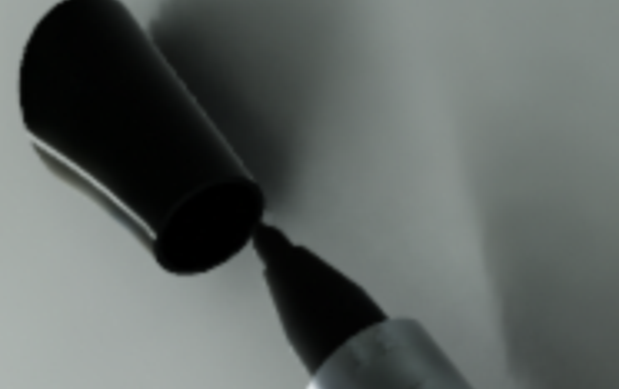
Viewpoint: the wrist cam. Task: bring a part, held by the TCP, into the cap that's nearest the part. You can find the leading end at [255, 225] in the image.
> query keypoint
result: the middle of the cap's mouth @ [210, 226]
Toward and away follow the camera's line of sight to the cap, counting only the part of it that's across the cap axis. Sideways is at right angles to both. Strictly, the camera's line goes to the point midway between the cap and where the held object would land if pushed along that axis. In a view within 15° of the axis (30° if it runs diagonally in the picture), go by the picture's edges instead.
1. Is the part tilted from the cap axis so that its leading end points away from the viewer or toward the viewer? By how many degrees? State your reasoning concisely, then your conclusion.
If it were straight, the part would be seen about 53° from end-on
It's seen about 56° from end-on
Its tail end leans 56 - 53 = 3° away from the viewer, so its leading end points toward the viewer
=> toward, 3°
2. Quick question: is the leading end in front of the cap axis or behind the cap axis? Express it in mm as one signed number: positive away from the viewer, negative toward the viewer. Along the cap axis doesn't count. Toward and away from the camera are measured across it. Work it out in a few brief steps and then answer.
Leading end at [255, 225], cap at [210, 226]
Gap along the axis ≈ 11.4 mm
Pushed straight in, it lands at [207, 166]
Its miss has a component of 48.2 px toward the viewer
Scale that way ≈ 5.22 px/mm
Offset = 48.2 / 5.22 = 9.2 mm
=> -9.2
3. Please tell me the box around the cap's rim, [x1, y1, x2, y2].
[161, 182, 257, 268]
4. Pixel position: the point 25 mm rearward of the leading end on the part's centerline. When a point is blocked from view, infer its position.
[372, 377]
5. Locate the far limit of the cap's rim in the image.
[231, 252]
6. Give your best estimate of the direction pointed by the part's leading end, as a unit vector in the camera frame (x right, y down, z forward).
[-0.56, -0.66, 0.51]
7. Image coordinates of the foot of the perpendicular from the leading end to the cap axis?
[256, 284]
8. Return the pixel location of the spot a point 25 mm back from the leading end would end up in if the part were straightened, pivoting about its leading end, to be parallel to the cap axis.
[373, 369]
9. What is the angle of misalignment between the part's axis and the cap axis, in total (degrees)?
3°
